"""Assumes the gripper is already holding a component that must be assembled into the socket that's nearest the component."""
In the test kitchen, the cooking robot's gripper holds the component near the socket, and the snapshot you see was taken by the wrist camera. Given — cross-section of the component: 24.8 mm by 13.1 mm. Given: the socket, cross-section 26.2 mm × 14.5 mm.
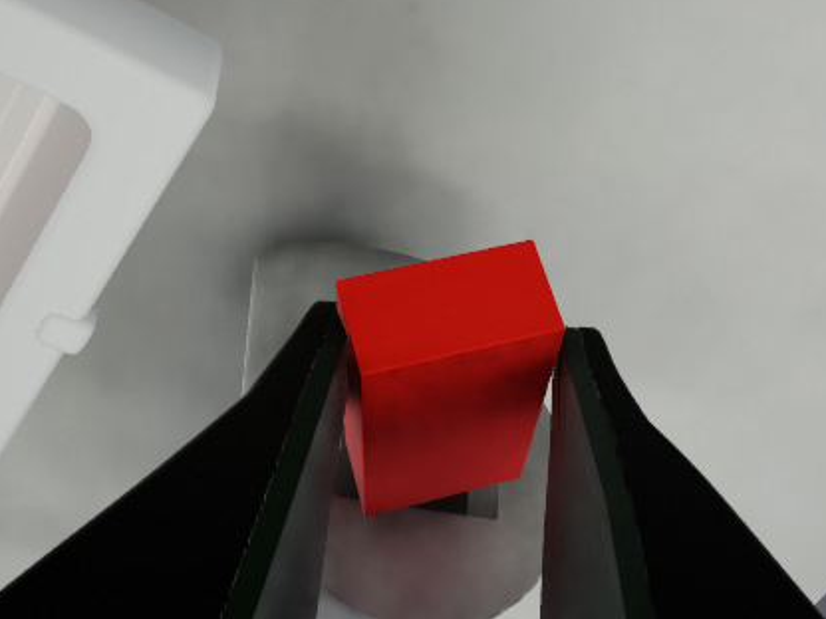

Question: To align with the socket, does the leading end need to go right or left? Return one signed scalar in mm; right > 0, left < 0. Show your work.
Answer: Leading end at (433, 459), socket at (421, 464)
Gap along the axis ≈ 4.5 mm
Pushed straight in, it lands at (424, 468)
Its miss has a component of 3.6 px right
Scale that way ≈ 6.11 px/mm
Offset = 3.6 / 6.11 = 0.6 mm
So: -0.6

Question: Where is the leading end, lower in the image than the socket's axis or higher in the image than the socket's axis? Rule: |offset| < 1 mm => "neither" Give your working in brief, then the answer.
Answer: Leading end at (433, 459), socket at (421, 464)
Gap along the axis ≈ 4.5 mm
Pushed straight in, it lands at (424, 468)
Its miss has a component of 3.7 px down in the image
Scale that way ≈ 5.98 px/mm
Offset = 3.7 / 5.98 = 0.6 mm
So: neither

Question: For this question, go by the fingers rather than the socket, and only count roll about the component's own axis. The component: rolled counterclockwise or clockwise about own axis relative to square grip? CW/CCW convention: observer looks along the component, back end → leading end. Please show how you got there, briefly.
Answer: Across its leading end, its midline runs from (354, 478) to (509, 439)
Square in the fingers, that would run from (353, 451) to (512, 466)
So it's rolled about 20° counterclockwise
So: Counterclockwise

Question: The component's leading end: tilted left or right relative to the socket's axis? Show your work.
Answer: Leading end at (433, 459)
50 mm back along its center line: (450, 305)
If it were straight, that would be at (558, 314)
The difference has a component of 105.0 px left
At about 7.99 px/mm, that's 105.0 / 7.99 = 13.1 mm
Its back end leans asin(13.1 / 50) = 15° that way, so its leading end points right
So: Right

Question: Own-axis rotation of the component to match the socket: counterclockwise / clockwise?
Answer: Clockwise

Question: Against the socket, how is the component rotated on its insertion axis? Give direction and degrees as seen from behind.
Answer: Anticlockwise 18°
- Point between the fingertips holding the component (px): (442, 417)
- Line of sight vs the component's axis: 21 deg
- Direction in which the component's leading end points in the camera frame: [-0.09, 0.50, 0.86]
